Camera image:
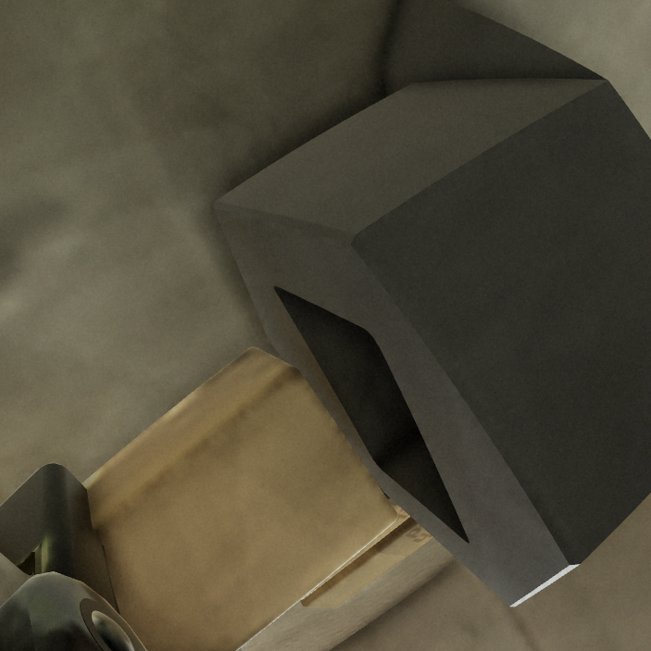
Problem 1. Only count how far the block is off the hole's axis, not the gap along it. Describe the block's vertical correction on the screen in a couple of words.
Move it down

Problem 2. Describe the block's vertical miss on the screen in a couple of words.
Too far up

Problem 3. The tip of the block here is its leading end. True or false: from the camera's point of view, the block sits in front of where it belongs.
False

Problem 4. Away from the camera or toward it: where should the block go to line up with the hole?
Toward it

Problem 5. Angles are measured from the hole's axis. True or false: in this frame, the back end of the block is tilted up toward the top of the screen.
False

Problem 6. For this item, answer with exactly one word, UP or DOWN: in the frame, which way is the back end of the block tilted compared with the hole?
DOWN
